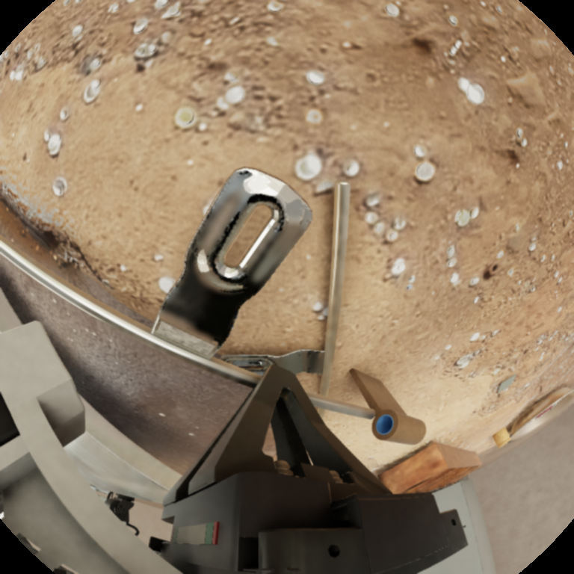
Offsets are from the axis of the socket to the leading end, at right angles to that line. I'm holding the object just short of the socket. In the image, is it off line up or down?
up
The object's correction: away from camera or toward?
Toward the camera.
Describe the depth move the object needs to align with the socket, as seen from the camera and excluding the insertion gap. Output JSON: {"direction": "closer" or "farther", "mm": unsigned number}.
{"direction": "closer", "mm": 9}
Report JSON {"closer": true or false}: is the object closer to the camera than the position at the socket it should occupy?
{"closer": false}
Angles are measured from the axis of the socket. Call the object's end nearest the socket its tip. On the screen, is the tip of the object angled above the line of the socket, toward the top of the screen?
Yes
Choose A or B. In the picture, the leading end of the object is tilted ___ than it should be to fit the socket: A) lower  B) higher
B
